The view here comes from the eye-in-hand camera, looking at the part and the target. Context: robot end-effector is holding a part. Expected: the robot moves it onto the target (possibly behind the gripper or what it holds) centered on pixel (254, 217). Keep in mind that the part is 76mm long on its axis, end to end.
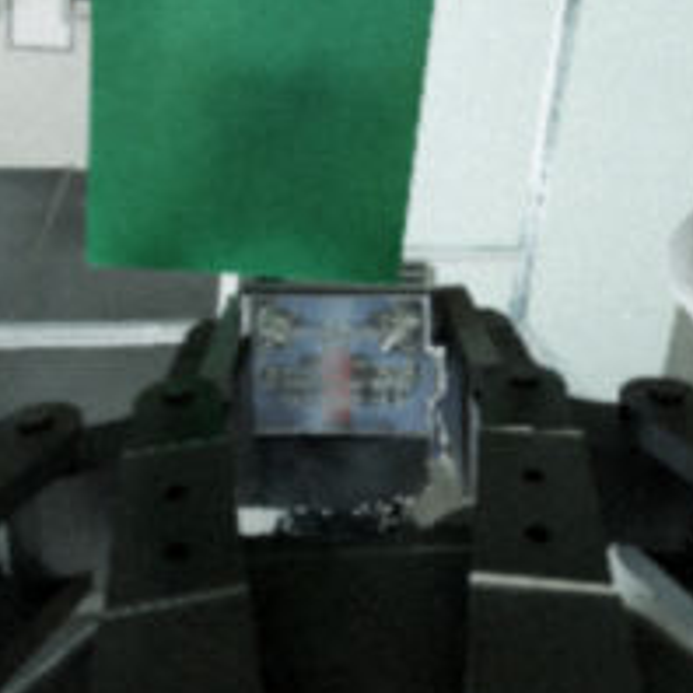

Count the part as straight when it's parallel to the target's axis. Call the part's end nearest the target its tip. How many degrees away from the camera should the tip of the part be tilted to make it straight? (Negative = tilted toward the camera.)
-14°

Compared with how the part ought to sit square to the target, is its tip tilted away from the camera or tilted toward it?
Away from the camera

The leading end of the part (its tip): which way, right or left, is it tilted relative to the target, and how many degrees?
Left, 7°

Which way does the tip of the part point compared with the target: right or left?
Left

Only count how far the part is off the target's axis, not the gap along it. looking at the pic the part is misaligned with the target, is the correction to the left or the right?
to the left
